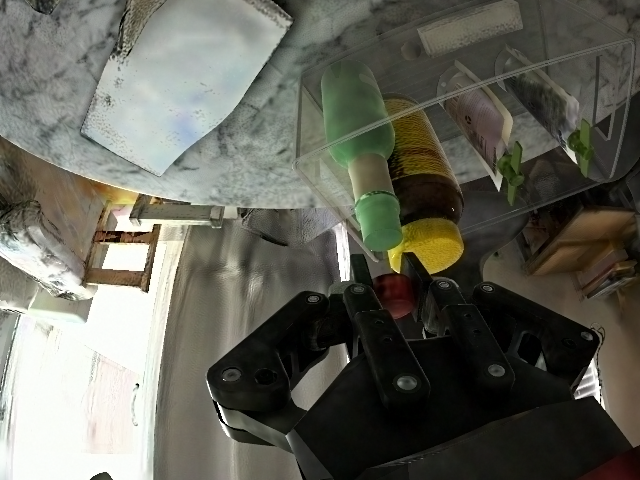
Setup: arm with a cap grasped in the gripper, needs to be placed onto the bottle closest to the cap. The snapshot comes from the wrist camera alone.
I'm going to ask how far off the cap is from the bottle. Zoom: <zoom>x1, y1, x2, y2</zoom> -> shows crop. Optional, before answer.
<zoom>320, 210, 460, 350</zoom>
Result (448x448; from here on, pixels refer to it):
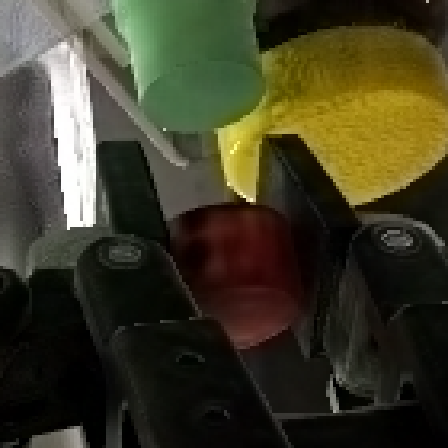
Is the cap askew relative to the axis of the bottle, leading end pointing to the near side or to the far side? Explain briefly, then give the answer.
If it were straight, the cap would be seen about 65° from end-on
It's seen about 60° from end-on
Its rear end leans 65 - 60 = 5° to the near side, so its leading end points to the far side
=> far side
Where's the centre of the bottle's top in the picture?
(203, 98)
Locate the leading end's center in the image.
(215, 244)
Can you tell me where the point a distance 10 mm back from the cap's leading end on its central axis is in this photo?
(225, 301)
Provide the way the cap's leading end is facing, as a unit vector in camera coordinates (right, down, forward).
[-0.04, -0.76, 0.64]
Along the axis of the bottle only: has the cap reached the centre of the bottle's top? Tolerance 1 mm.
no
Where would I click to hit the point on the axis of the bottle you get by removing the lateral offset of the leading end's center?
(229, 240)
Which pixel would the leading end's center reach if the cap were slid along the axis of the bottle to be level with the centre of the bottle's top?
(190, 102)
